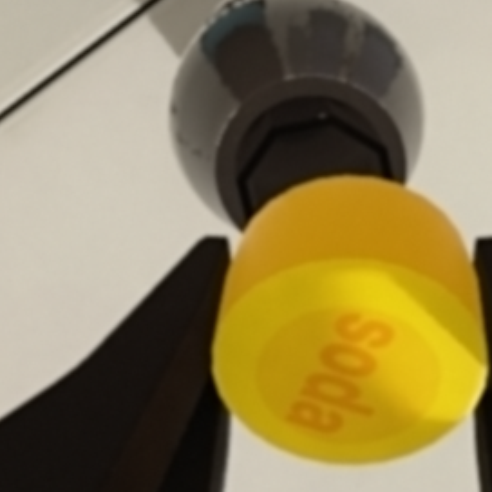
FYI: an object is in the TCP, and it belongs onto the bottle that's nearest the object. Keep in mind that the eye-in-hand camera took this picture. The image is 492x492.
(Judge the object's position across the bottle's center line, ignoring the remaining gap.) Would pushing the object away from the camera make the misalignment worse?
Yes
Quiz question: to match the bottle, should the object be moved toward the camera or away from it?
Toward it
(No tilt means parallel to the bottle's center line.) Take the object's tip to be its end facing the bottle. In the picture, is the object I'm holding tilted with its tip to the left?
No
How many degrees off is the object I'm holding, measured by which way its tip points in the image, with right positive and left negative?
10°
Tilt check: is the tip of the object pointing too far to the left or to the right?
right
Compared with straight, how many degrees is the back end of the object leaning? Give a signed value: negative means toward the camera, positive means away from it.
+11°
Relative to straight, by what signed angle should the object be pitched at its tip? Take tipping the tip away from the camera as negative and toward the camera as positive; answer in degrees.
-11°
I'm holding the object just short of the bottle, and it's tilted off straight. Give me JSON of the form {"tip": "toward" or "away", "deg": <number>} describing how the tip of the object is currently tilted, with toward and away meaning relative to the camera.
{"tip": "toward", "deg": 11}
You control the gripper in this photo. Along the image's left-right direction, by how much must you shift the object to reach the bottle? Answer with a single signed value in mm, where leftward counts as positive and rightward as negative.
+1.0 mm
